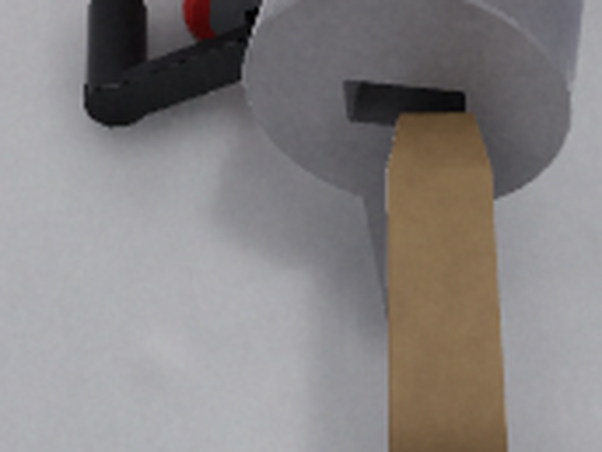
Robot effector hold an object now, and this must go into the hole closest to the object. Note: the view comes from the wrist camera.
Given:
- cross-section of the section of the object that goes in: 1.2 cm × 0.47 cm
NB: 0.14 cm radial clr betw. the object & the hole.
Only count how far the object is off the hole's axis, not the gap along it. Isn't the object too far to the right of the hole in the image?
Yes
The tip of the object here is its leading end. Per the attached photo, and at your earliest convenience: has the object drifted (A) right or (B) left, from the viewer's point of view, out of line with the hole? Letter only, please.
A
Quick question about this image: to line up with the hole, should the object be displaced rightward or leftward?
It should be displaced leftward.
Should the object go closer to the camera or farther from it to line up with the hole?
Farther
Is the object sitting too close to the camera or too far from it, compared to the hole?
Too close
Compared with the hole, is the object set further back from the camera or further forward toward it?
Further forward
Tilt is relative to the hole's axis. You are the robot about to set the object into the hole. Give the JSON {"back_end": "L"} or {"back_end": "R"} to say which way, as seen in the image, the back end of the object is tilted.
{"back_end": "R"}
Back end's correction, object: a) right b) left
b
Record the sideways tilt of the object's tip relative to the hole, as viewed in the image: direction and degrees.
Left, 10.7°
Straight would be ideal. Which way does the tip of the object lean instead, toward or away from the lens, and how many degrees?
Toward the lens, 4.4°
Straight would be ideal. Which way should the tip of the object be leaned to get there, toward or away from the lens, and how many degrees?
Away from the lens, 4.4°
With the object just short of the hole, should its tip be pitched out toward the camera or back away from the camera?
Back away from the camera
